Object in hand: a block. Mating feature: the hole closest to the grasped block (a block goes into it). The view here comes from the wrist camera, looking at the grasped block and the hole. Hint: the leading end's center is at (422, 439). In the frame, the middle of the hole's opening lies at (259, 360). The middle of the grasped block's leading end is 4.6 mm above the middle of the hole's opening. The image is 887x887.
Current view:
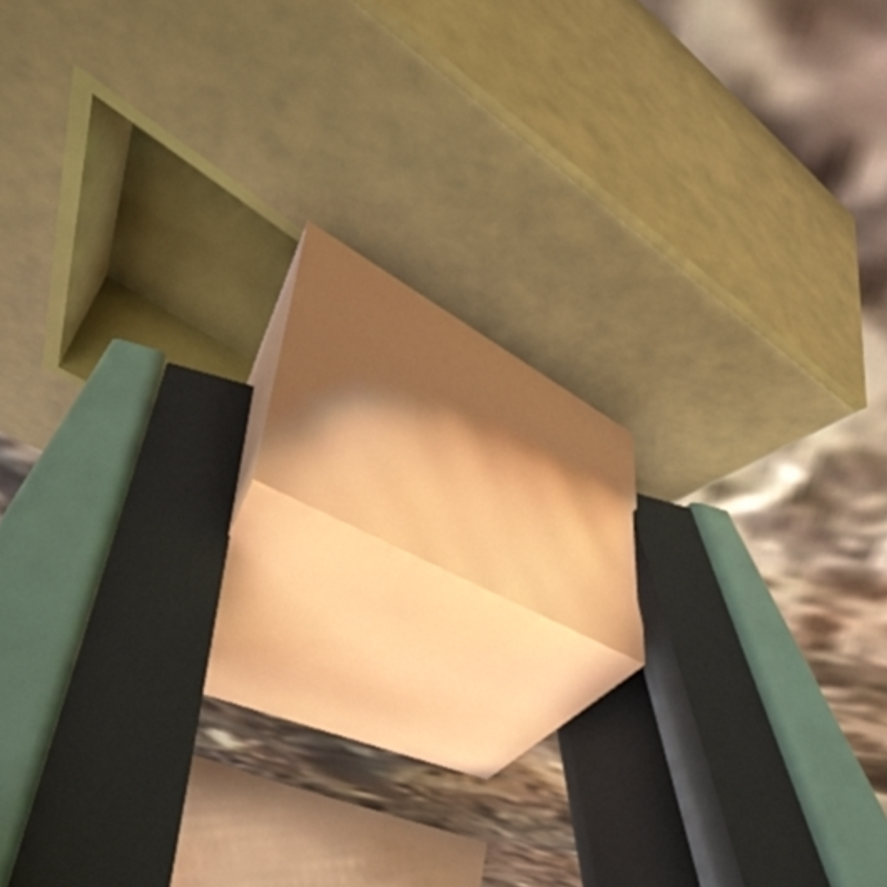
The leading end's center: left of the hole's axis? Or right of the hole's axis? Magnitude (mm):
right, 18 mm
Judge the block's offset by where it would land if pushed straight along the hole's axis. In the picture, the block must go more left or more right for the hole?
More left
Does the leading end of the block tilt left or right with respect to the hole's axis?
left
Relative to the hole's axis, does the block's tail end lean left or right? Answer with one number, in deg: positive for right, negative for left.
6
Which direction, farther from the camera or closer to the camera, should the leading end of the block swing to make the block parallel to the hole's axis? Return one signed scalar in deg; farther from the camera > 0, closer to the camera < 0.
-2
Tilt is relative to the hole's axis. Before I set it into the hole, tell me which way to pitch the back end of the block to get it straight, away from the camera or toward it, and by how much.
Away from the camera by 2°
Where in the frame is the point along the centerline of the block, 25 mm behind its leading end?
(400, 658)
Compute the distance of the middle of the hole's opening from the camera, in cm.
11.1 cm
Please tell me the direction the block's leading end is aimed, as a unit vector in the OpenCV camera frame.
[0.01, -0.82, 0.57]
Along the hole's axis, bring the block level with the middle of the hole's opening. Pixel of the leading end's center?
(430, 405)
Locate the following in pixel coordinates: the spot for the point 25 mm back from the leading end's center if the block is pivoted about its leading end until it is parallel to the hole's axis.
(368, 656)
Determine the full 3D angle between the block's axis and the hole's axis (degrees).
7°
